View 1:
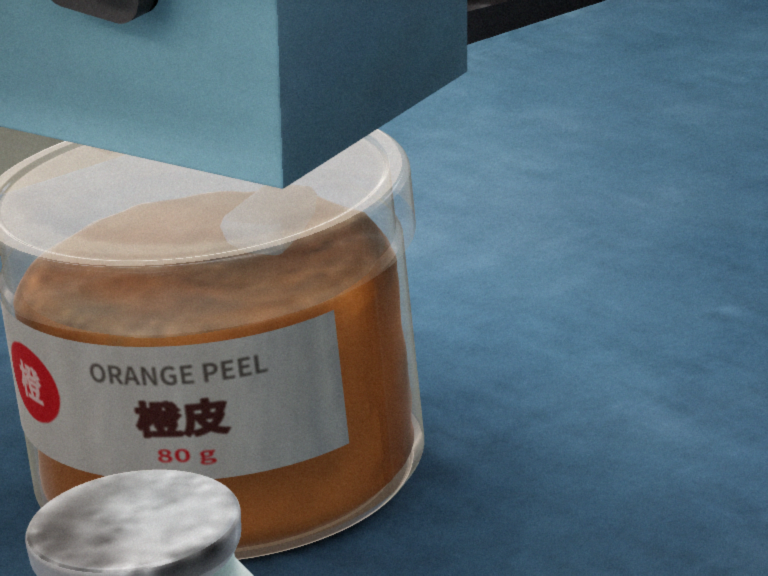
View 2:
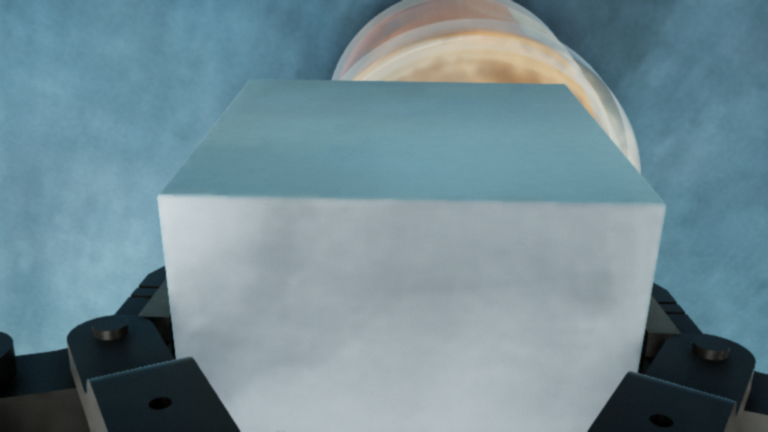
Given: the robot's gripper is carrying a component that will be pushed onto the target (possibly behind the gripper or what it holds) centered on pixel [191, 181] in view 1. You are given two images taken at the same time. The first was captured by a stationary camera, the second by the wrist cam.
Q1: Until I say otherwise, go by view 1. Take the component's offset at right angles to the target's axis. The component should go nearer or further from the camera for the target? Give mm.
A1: Nearer, 13.8 mm.
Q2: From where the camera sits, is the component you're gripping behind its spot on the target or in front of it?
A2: Behind
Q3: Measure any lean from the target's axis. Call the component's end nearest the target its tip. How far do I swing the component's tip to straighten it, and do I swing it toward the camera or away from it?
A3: 2°, toward the camera
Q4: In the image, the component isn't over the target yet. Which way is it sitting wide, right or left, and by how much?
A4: Right, 9.7 mm
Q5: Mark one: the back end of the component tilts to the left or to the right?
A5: right
